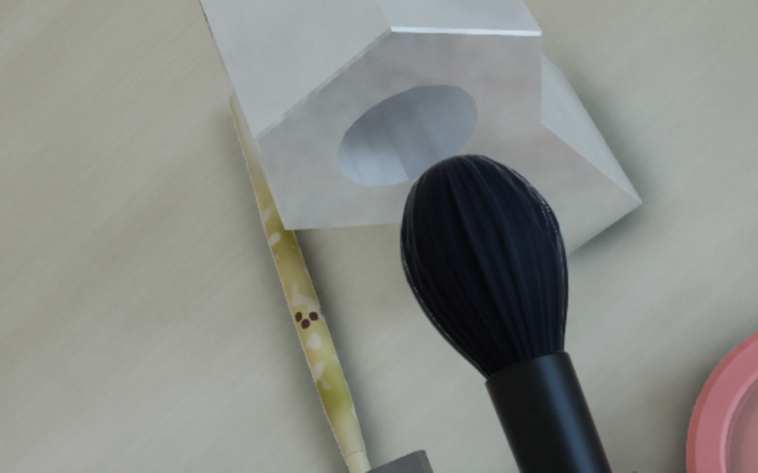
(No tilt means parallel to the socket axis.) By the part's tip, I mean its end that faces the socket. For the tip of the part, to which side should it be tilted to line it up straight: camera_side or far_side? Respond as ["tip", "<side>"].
["tip", "far_side"]
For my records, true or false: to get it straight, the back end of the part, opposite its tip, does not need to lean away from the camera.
True
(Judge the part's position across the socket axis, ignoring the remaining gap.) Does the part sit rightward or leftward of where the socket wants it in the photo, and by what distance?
Rightward, 4.1 mm
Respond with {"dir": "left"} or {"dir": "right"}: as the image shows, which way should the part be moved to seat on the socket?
{"dir": "left"}
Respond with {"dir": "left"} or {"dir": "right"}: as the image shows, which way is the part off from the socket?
{"dir": "right"}
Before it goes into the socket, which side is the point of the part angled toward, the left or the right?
It's angled toward the right.
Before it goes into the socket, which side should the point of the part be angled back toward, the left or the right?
It should be angled back toward the left.
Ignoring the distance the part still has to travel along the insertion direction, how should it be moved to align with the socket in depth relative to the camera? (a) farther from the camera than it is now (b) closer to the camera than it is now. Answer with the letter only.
a
